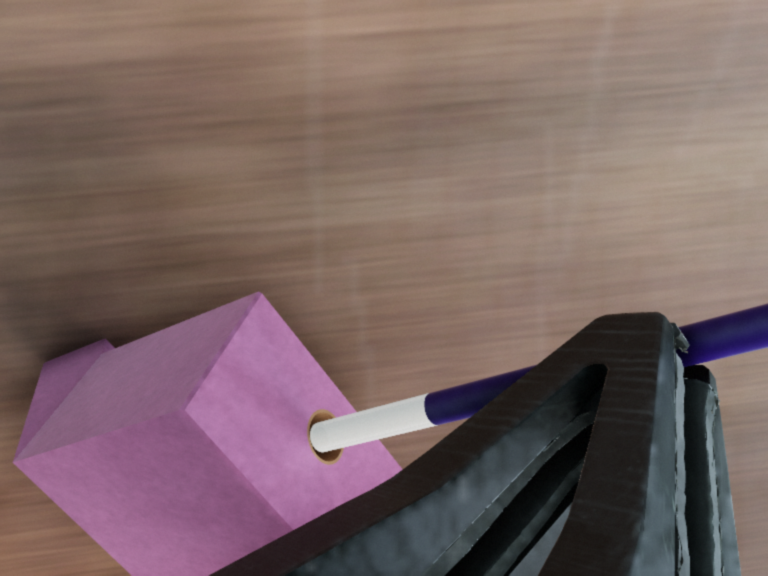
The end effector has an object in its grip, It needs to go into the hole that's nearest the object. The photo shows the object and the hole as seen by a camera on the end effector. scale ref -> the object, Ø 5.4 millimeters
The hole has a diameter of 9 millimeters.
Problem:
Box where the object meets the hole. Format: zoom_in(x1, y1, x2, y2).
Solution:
zoom_in(240, 320, 470, 550)
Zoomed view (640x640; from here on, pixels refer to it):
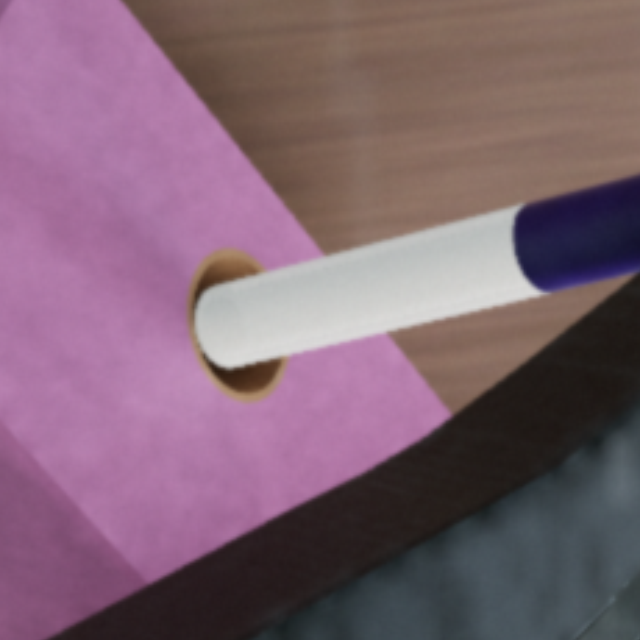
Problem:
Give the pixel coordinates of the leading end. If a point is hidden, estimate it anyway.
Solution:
(224, 326)
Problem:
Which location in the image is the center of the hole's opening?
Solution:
(239, 324)
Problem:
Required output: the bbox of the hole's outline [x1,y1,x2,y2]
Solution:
[193, 256, 283, 393]
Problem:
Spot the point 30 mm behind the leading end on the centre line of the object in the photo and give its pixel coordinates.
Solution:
(596, 233)
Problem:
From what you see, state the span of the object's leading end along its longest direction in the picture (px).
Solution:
84 px
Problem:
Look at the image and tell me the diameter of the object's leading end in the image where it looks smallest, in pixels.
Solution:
57 px
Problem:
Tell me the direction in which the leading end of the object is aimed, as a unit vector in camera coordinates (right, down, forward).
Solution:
[-0.76, 0.28, 0.59]
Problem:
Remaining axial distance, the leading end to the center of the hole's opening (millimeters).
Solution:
0.9 mm
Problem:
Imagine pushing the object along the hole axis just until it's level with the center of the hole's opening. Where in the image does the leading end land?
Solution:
(214, 329)
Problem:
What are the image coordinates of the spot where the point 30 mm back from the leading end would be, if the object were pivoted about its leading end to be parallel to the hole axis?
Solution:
(609, 228)
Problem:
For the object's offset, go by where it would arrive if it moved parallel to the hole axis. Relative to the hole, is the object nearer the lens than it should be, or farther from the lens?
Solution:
Nearer
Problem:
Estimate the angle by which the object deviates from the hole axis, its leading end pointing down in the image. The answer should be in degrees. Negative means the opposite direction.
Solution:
-0.2
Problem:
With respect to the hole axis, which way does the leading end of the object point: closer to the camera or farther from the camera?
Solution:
farther
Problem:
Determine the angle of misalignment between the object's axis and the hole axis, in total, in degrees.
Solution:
3.0°
